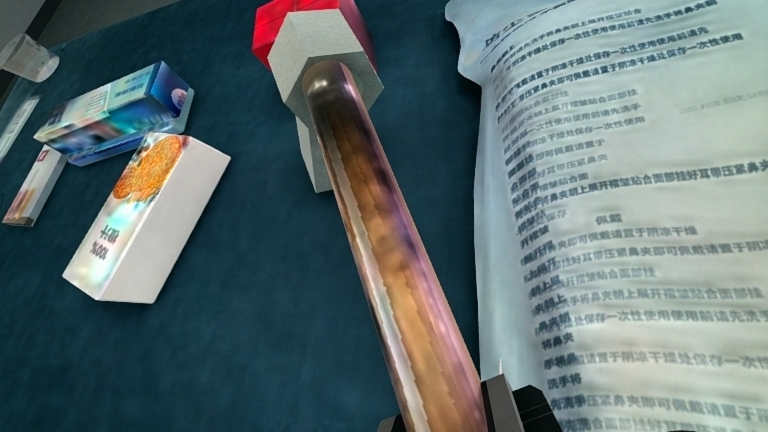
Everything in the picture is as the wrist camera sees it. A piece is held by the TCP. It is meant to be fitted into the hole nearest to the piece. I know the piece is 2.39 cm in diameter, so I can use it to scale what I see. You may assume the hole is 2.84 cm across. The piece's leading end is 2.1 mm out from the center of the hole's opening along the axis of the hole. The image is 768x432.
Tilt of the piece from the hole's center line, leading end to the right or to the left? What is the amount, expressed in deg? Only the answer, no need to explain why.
4° right
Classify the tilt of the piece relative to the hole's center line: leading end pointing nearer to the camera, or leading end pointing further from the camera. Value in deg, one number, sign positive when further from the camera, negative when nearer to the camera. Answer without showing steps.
0
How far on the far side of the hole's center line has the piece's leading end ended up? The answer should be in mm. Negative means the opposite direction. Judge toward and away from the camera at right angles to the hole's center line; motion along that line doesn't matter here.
-11.5
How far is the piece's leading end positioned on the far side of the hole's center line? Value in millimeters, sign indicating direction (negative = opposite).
-11.5
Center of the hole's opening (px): (336, 95)
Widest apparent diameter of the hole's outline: 56 px
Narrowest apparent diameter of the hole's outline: 46 px
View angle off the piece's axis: 38°
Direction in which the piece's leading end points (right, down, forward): [-0.30, -0.81, 0.51]
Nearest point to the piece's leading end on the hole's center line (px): (337, 97)
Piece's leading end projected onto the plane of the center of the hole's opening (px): (325, 78)
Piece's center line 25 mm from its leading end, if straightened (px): (343, 115)
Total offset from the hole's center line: 11.5 mm
